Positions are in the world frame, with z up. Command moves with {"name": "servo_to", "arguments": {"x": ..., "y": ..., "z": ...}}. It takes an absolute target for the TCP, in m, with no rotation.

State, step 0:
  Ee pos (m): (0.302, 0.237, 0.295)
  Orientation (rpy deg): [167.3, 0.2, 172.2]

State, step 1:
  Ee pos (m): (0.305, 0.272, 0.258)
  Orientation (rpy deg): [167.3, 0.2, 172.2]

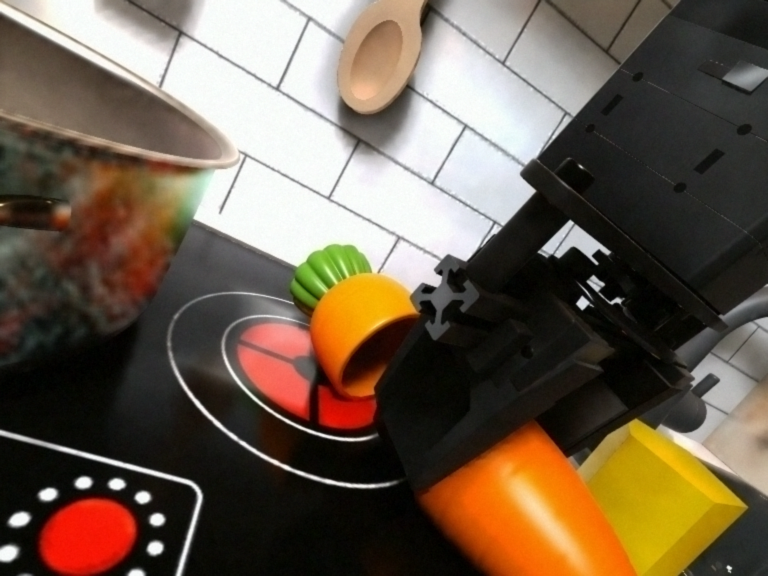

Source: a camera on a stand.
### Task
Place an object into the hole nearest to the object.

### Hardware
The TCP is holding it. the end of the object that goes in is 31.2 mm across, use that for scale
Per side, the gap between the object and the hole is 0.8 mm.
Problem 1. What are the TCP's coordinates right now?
(0.305, 0.272, 0.258)

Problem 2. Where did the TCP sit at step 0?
(0.302, 0.237, 0.295)
